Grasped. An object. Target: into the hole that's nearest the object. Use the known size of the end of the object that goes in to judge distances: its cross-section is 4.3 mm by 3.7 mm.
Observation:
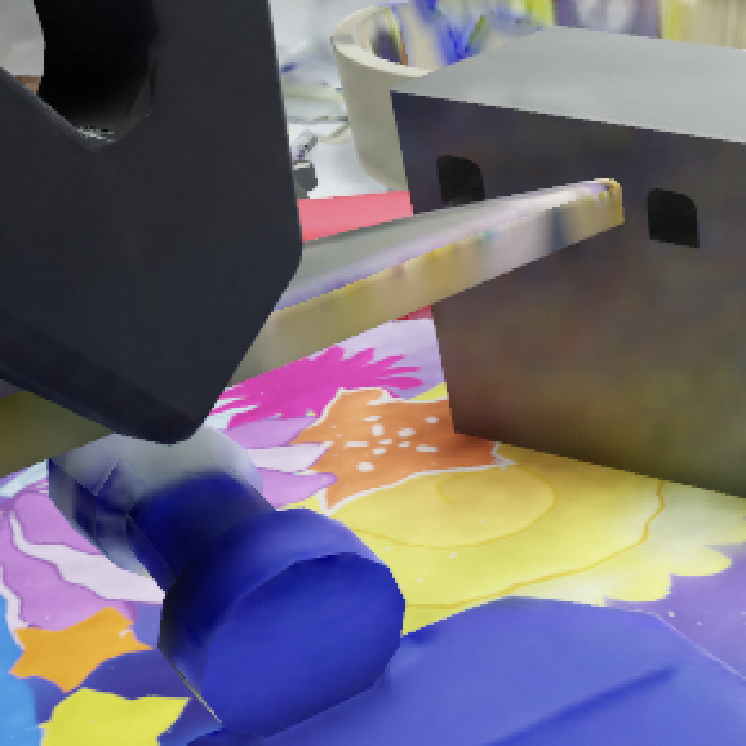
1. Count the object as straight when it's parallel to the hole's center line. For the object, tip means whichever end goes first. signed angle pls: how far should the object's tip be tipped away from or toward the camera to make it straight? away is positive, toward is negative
-10°
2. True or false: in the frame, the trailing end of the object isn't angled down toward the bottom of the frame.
True
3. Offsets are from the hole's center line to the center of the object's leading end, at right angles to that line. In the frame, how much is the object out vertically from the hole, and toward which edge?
3.8 mm, toward the top edge
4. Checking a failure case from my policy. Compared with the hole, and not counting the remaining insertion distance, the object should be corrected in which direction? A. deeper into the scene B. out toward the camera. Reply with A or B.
A
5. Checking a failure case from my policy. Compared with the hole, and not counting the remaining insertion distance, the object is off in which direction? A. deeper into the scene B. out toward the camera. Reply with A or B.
B
